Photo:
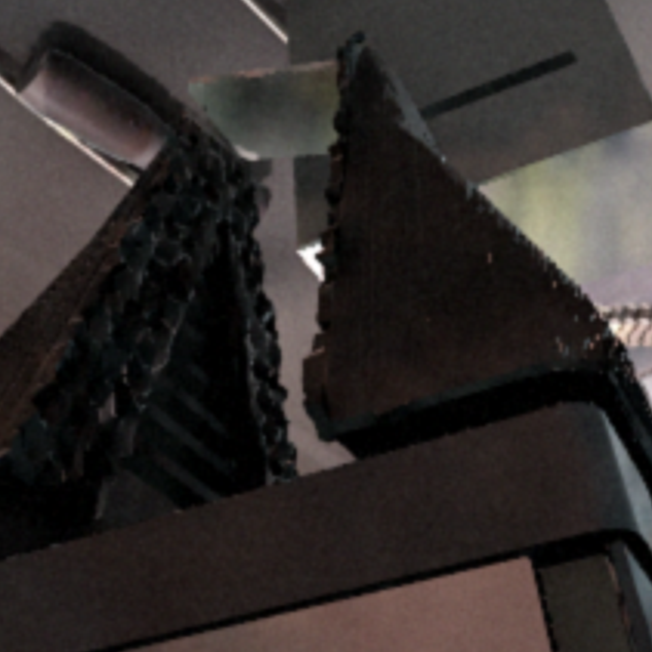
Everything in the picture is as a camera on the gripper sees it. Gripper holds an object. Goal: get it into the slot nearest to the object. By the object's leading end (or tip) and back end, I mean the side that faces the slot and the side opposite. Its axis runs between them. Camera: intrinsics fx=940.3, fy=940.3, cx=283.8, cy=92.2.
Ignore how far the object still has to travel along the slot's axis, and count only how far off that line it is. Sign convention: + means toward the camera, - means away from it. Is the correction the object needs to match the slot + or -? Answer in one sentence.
The correction is -.
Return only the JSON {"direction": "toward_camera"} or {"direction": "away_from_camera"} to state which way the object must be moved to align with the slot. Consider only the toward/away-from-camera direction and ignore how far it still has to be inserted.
{"direction": "away_from_camera"}
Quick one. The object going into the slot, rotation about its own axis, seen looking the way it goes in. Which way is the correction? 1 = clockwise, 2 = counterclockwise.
2
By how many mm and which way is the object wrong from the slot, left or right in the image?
29.8 mm left
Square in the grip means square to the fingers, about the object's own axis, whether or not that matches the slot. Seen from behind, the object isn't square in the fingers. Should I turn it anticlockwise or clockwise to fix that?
anticlockwise
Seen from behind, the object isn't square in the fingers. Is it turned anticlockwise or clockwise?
clockwise
